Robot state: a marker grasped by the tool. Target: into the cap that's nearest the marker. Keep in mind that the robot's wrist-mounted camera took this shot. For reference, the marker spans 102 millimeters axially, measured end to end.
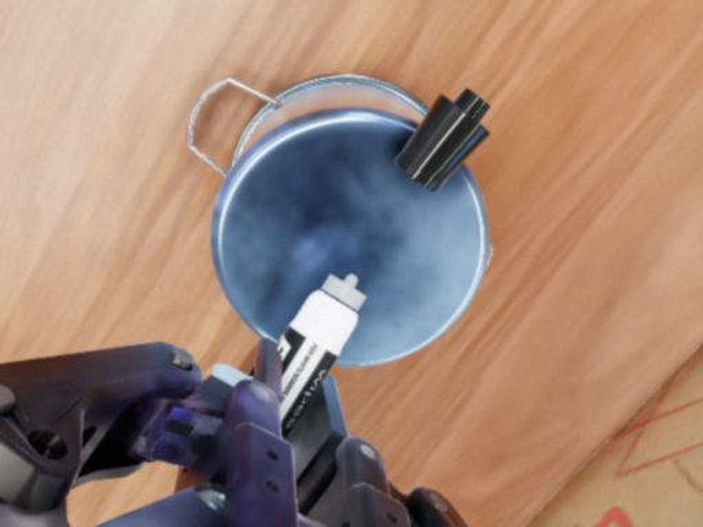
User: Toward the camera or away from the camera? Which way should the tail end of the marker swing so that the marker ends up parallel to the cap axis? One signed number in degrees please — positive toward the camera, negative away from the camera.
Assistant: -21
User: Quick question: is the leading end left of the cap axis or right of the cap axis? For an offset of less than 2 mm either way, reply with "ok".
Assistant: Right
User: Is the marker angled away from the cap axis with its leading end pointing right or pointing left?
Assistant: Left
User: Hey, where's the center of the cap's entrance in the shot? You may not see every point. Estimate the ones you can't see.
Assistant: [415, 176]
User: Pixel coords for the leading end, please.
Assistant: [354, 275]
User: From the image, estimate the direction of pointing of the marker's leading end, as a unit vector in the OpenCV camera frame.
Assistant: [0.53, -0.84, 0.07]
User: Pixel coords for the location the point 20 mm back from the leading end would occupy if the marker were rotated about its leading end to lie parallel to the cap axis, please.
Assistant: [316, 322]
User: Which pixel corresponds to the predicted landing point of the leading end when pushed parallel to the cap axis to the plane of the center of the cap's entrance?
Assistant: [425, 187]
